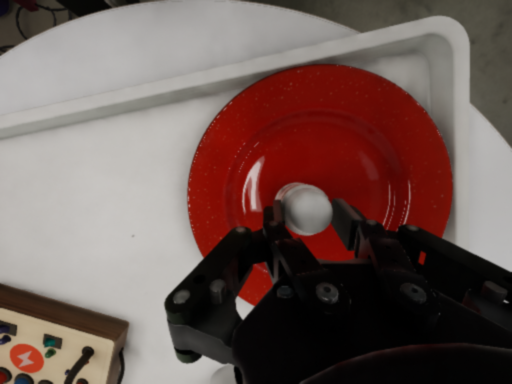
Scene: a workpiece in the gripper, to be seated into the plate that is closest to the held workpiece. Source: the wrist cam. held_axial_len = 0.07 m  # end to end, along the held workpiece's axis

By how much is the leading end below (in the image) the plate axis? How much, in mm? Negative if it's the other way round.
+3
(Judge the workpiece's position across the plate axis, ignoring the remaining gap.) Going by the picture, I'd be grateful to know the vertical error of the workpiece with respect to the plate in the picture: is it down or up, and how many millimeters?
Down, 3 mm
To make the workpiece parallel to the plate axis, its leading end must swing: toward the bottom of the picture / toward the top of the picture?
Up
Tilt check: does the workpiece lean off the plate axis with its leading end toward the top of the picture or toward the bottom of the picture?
Down
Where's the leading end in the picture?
[296, 205]
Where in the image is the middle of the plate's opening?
[313, 200]
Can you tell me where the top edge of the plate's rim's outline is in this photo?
[318, 93]
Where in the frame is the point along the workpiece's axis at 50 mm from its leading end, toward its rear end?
[306, 210]
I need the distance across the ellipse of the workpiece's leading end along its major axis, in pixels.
46 px
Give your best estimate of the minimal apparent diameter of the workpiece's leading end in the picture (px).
45 px
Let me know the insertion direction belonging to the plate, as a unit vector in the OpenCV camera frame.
[0.04, -0.19, 0.98]
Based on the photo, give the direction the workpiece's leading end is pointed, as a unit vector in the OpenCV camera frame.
[0.04, -0.01, 1.00]
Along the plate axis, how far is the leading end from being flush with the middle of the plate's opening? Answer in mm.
Hard to tell at this size: about 0 to 16 mm. A closer look would settle it.
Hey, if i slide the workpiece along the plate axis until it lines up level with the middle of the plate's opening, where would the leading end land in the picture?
[295, 203]
